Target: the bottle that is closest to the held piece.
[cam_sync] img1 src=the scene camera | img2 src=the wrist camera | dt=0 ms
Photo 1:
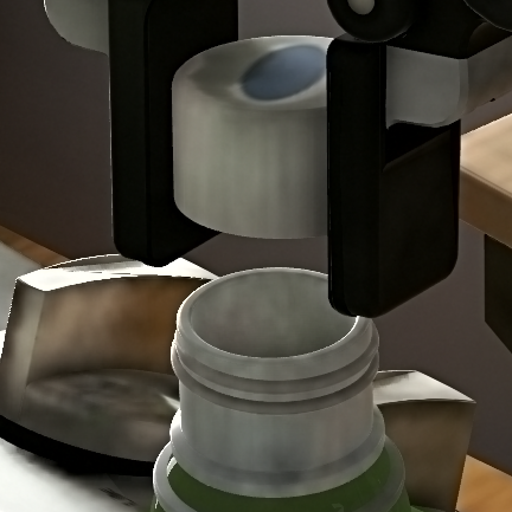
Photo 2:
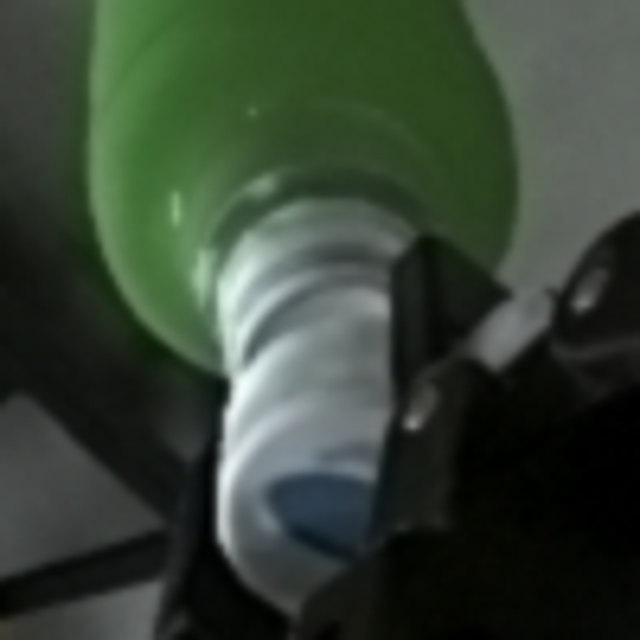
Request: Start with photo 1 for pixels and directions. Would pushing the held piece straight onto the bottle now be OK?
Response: No. Swing the held piece's tail end 6.5° toward the viewer, pivoting on its leading end. Shift the held piece 2.4 mm to the left. Then push it straight on.
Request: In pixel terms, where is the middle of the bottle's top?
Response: (273, 313)
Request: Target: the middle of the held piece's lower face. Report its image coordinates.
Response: (289, 194)
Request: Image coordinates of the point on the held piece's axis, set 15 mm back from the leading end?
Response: (286, 86)
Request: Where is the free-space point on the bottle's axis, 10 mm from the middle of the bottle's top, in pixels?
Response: (272, 247)
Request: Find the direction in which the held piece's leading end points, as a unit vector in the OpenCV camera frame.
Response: [0.03, 0.93, 0.37]
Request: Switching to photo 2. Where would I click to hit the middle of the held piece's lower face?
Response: (362, 435)
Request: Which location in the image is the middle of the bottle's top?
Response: (343, 372)
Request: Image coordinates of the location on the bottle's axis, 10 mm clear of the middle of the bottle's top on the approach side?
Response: (352, 416)
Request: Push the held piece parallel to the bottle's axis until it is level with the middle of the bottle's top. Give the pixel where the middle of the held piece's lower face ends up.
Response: (344, 355)
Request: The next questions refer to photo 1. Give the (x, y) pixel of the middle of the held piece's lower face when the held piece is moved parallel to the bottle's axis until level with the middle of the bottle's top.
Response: (292, 312)
